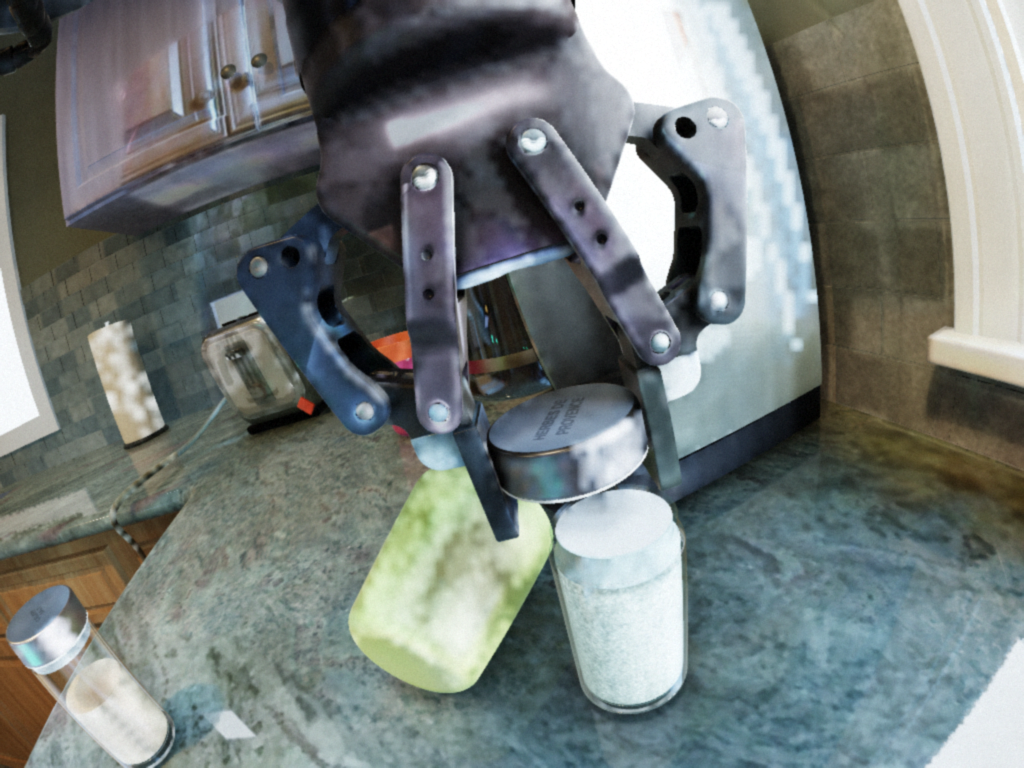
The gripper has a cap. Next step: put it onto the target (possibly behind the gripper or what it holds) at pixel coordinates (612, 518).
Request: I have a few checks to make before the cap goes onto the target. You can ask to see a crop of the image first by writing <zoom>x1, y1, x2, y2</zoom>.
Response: <zoom>420, 370, 700, 650</zoom>
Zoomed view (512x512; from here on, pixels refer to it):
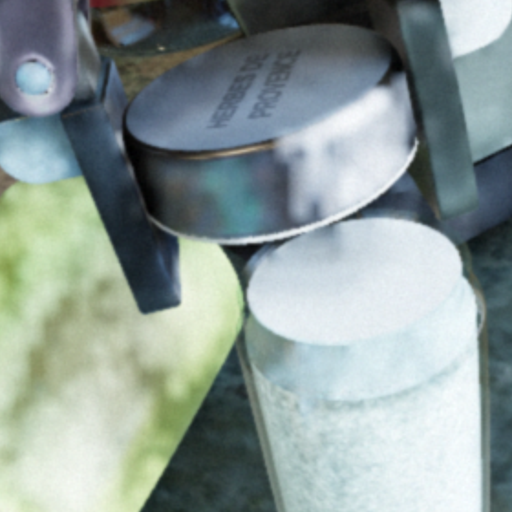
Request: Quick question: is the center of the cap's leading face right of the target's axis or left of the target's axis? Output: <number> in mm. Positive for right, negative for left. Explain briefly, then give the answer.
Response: Lower end at (279, 162), target at (352, 270)
Gap along the axis ≈ 22.4 mm
Pushed straight on, it lands at (301, 276)
Its miss has a component of 51.0 px left
Scale that way ≈ 5.92 px/mm
Offset = 51.0 / 5.92 = 8.6 mm
Final answer: -8.6
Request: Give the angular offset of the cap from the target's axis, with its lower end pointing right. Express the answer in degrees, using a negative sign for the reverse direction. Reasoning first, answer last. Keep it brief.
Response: Lower end at (279, 162)
10 mm back along its center line: (264, 106)
If it were straight, that would be at (267, 105)
The difference has a component of 3.6 px left
At about 6.51 px/mm, that's 3.6 / 6.51 = 0.6 mm
Its top leans asin(0.6 / 10) = 3° that way, so its lower end points right
Final answer: 3
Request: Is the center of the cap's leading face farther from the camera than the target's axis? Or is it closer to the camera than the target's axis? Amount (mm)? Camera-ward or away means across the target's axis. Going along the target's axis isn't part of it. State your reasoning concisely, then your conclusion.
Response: Lower end at (279, 162), target at (352, 270)
Gap along the axis ≈ 22.4 mm
Pushed straight on, it lands at (301, 276)
Its miss has a component of 4.3 px farther from the camera
Scale that way ≈ 3.36 px/mm
Offset = 4.3 / 3.36 = 1.3 mm
Final answer: Farther, 1.3 mm
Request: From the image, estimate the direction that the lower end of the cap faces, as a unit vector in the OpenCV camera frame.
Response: [0.28, 0.92, 0.28]
